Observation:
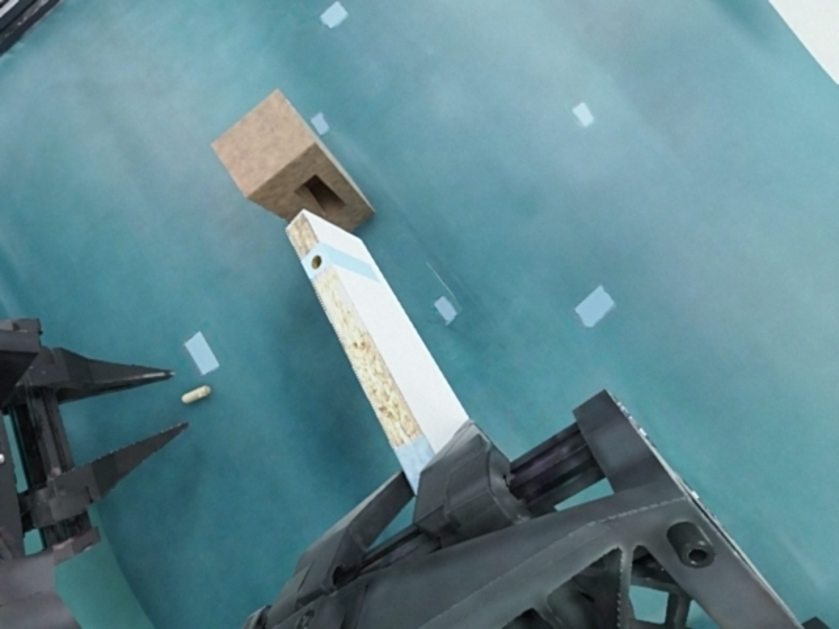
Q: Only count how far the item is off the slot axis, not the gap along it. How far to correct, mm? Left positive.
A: -11.5 mm
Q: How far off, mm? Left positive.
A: 11.5 mm
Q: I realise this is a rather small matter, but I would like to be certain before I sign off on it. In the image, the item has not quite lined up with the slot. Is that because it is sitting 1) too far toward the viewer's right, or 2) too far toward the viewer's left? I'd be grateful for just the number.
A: 2
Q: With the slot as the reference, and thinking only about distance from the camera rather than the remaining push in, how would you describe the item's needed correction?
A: Further from the camera
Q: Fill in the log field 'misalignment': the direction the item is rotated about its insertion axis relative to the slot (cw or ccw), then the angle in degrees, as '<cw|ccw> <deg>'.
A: ccw 12.3
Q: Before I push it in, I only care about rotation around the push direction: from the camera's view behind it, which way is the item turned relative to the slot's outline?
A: Counterclockwise
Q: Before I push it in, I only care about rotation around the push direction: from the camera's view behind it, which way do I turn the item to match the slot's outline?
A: Clockwise
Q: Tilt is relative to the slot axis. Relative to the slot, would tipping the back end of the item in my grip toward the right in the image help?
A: Yes
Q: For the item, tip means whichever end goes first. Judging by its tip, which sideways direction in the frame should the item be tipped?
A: Left
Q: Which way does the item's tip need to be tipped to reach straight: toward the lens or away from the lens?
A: Toward the lens, by 16.4°.
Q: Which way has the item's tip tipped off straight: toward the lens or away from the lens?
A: Away from the lens, by 16.4°.
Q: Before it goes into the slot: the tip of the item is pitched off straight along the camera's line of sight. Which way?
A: Away from the lens
